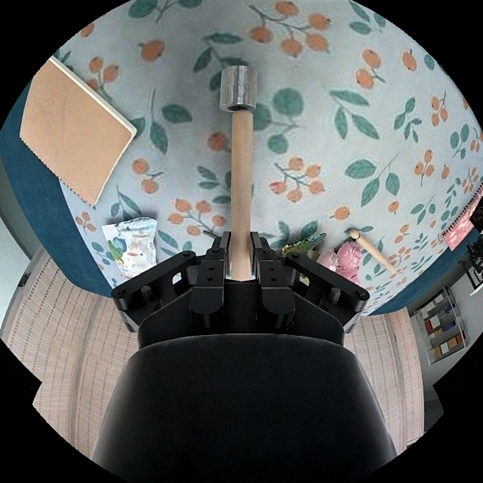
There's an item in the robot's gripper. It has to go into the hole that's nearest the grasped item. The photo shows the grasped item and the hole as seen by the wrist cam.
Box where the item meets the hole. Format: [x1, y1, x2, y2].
[210, 80, 310, 180]
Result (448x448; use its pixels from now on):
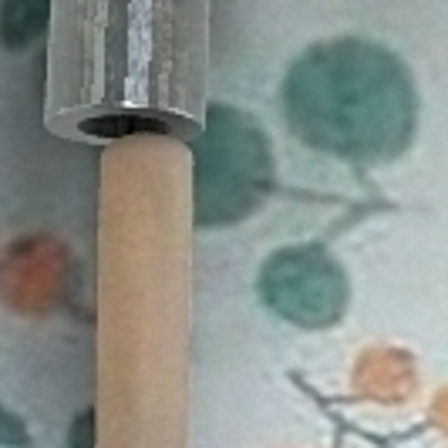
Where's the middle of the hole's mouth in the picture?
[124, 127]
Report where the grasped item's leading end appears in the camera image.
[147, 137]
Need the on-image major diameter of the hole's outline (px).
97 px
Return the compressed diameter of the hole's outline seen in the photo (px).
24 px
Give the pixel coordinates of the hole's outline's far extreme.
[125, 139]
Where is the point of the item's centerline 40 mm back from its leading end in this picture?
[143, 349]
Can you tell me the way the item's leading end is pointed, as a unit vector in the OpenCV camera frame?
[0.02, -0.93, -0.37]
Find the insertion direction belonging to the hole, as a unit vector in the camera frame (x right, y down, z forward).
[0.04, -0.90, -0.43]
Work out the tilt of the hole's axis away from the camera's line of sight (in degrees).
74°
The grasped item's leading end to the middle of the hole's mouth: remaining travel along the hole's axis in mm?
1.8 mm
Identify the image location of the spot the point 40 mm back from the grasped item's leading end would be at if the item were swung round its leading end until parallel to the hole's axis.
[139, 350]
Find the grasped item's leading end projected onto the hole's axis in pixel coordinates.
[124, 137]
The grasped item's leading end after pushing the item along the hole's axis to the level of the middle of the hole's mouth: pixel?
[147, 128]
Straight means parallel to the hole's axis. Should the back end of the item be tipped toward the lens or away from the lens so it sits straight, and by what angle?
Away from the lens, 4°
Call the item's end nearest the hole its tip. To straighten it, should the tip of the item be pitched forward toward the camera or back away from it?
The tip should be pitched forward toward the camera.
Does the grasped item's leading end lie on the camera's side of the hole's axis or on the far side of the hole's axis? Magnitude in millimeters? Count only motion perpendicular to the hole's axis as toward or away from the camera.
Can't tell exactly from this view: probably between 2.0 mm to the camera's side and 8.0 mm to the far side. I'd look again from closer, or from another side.
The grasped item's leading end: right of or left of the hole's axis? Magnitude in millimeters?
Right, 4.0 mm
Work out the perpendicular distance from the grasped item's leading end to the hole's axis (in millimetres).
4.0 mm
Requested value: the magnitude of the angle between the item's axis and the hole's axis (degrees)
4°
